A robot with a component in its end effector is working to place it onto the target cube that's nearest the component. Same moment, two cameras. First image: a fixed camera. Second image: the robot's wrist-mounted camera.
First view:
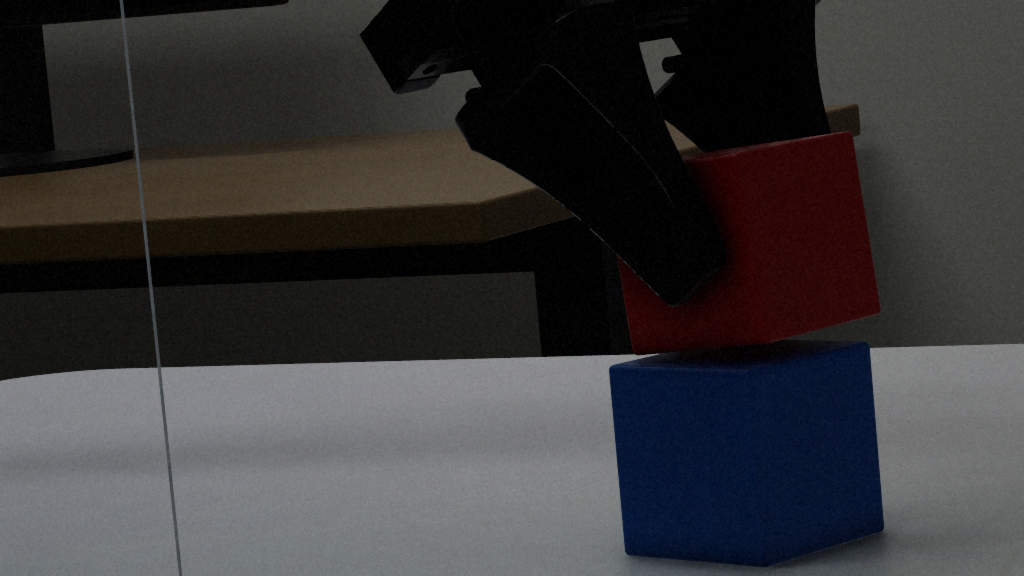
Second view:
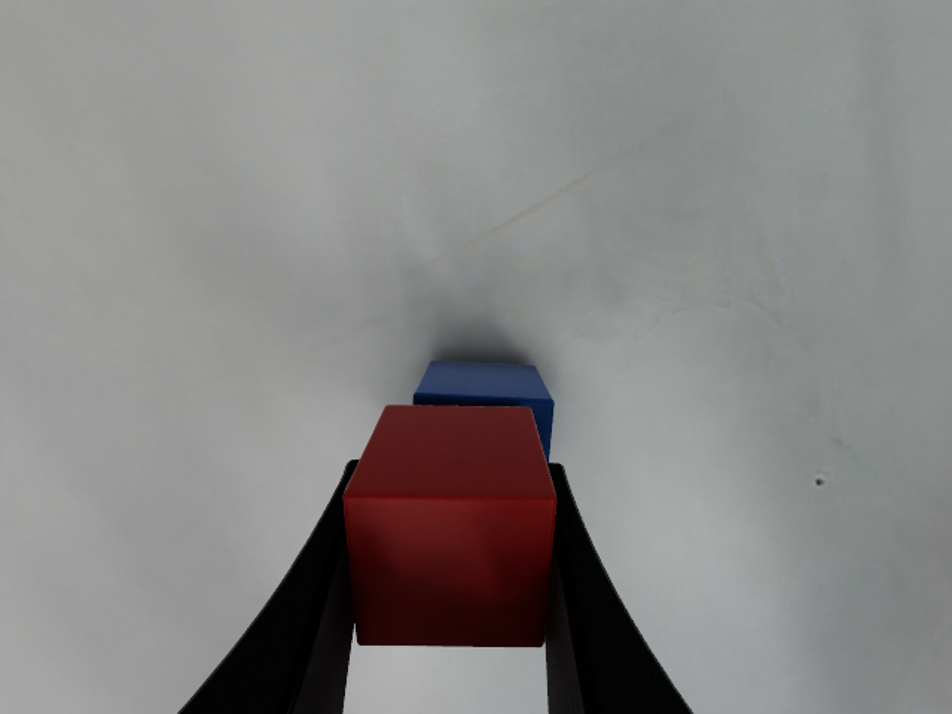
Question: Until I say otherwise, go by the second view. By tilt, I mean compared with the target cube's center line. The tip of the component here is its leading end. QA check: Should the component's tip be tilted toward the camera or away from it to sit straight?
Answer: The tip should be tilted 5° away from the camera.
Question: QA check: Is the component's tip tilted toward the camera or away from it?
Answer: The tip is tilted 5° toward the camera.
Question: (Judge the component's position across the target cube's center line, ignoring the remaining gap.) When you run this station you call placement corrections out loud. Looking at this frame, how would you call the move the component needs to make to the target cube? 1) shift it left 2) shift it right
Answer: 2
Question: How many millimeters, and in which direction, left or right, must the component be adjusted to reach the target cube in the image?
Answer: 7.8 mm, right
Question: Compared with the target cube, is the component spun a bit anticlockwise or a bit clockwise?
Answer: anticlockwise
